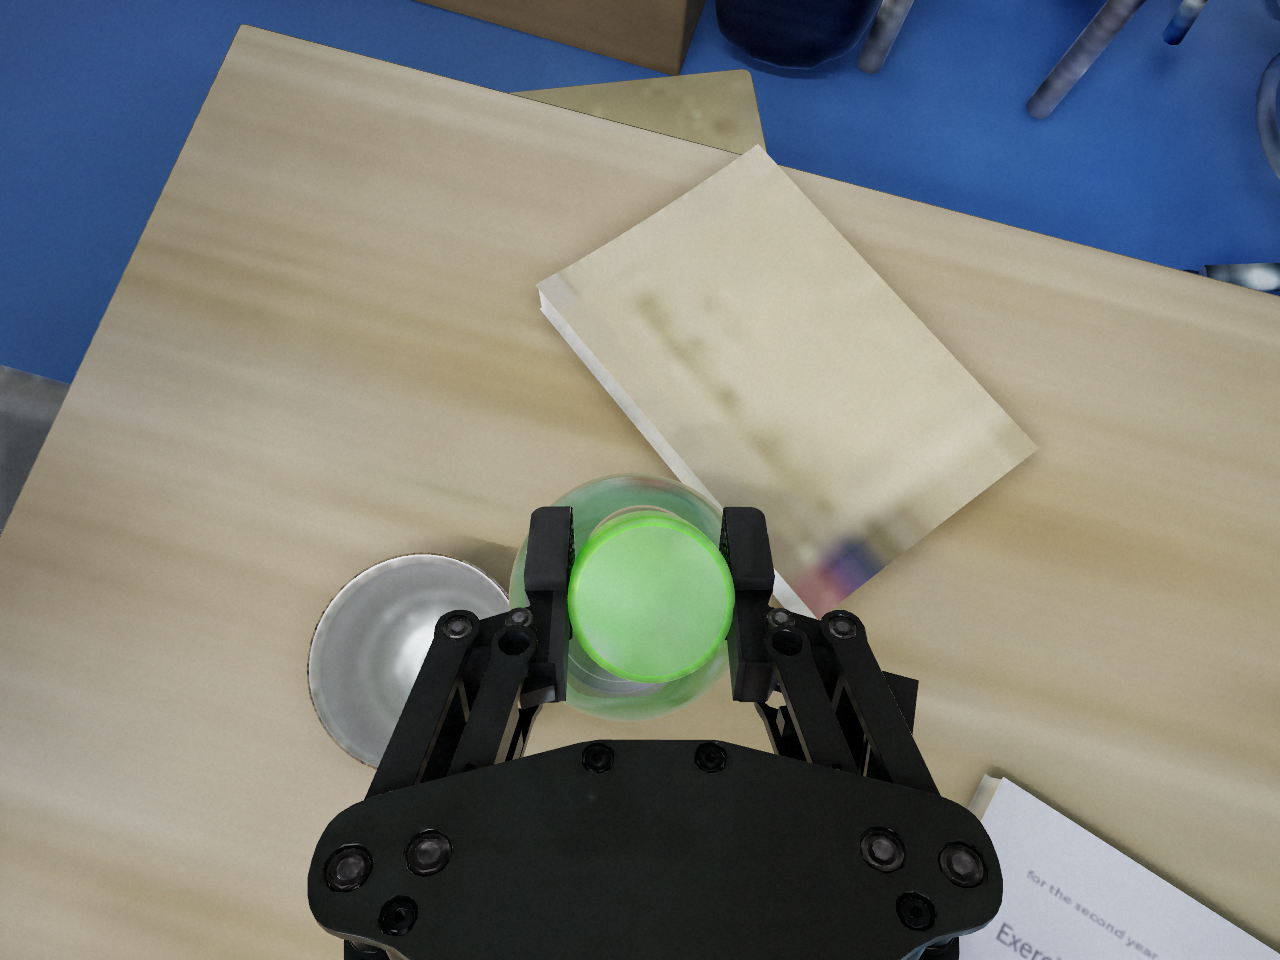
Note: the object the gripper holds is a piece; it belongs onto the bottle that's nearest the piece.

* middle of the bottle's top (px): [643, 564]
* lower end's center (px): [647, 587]
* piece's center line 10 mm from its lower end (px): [648, 594]
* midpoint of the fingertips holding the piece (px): [647, 551]
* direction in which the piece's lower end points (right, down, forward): [-0.01, 0.01, 1.00]
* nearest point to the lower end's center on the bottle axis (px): [644, 560]
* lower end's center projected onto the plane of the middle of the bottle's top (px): [646, 591]

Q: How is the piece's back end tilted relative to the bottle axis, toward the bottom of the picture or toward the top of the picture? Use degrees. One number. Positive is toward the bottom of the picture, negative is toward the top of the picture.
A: 14

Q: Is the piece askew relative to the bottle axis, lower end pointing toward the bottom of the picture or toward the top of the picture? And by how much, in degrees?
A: up, 14°

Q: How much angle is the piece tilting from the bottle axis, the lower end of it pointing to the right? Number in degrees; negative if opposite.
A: 1

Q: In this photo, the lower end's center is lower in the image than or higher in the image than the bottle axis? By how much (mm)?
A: lower, 5.4 mm

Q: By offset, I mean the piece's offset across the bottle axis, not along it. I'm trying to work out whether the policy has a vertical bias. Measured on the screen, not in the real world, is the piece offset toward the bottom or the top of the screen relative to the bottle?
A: Bottom
